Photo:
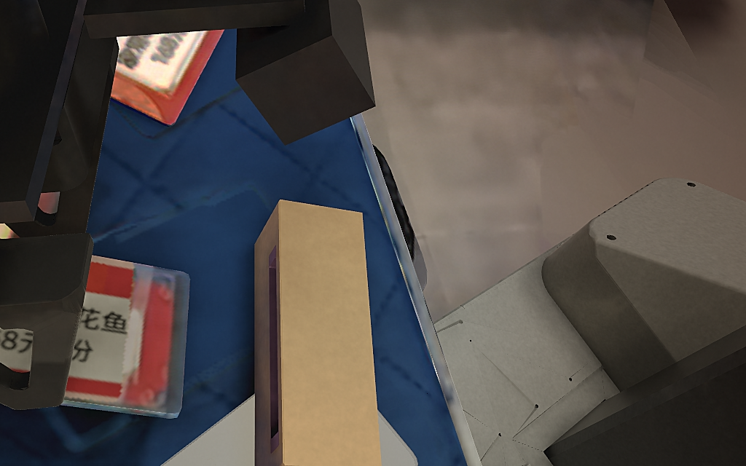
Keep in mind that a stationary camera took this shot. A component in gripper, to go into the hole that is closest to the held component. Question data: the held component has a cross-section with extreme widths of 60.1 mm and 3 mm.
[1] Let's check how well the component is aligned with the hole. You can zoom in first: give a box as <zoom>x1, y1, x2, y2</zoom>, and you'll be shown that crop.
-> <zoom>0, 76, 390, 466</zoom>
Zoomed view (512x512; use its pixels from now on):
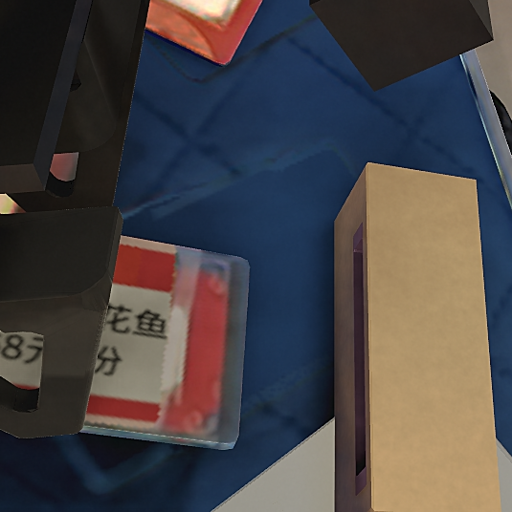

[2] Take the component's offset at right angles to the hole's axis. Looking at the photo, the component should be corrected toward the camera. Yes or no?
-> Yes

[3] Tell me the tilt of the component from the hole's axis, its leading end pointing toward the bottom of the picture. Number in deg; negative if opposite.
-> 3

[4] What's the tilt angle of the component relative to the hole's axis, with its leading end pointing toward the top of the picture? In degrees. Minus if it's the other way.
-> -3

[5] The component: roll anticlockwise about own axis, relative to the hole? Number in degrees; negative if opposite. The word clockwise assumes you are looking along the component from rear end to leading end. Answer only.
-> 13

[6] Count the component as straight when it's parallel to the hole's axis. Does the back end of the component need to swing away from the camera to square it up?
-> No

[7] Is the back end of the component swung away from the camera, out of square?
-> Yes

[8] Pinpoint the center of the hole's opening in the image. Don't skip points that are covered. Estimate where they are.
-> (359, 351)

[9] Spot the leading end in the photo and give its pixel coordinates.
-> (243, 348)

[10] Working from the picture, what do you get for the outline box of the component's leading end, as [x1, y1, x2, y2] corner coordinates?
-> [235, 260, 250, 449]

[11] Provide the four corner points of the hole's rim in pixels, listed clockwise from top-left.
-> (362, 236), (365, 466), (356, 477), (353, 250)

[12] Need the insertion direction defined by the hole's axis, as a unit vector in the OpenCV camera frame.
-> [0.92, 0.14, 0.36]

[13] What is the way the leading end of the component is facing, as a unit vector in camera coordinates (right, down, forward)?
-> [0.92, 0.20, 0.33]

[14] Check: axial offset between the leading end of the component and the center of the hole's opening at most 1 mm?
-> No

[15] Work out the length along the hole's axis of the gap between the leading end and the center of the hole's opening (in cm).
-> 2.98 cm

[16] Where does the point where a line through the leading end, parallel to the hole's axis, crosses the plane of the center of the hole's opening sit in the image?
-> (355, 359)

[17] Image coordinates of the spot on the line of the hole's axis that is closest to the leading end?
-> (246, 340)

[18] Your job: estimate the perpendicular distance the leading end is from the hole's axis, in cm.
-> 0.32 cm
